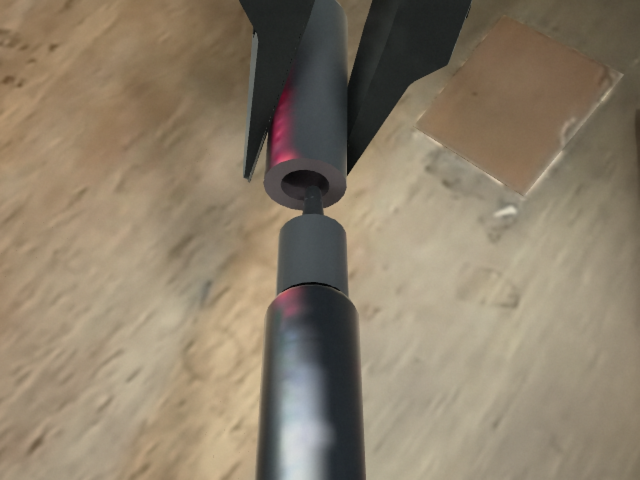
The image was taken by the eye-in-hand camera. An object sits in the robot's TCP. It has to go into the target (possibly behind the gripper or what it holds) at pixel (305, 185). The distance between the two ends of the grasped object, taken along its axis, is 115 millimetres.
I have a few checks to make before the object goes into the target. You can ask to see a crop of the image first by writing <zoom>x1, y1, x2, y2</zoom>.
<zoom>180, 110, 400, 330</zoom>
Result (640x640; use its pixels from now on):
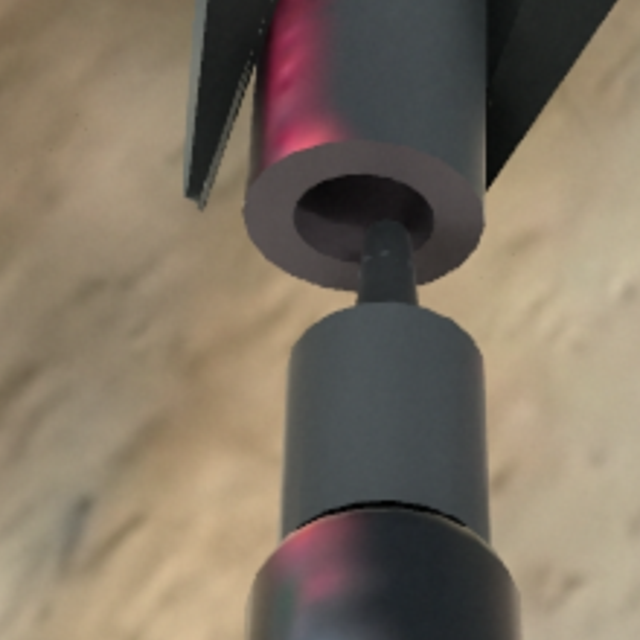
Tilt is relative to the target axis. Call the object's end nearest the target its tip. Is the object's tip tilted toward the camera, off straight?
No.
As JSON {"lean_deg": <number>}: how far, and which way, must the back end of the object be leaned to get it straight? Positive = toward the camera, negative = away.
{"lean_deg": -10}
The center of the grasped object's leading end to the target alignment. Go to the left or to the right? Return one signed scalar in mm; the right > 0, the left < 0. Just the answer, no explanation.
-1.5
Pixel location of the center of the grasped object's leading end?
[387, 234]
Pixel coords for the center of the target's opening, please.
[363, 220]
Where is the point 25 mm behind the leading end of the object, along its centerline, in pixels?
[384, 537]
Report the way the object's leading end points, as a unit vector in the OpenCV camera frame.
[0.00, -0.71, 0.70]
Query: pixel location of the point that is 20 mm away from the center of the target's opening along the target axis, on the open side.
[350, 488]
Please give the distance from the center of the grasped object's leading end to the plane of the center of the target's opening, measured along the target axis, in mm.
1.3 mm
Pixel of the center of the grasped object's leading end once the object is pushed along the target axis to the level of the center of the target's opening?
[387, 218]
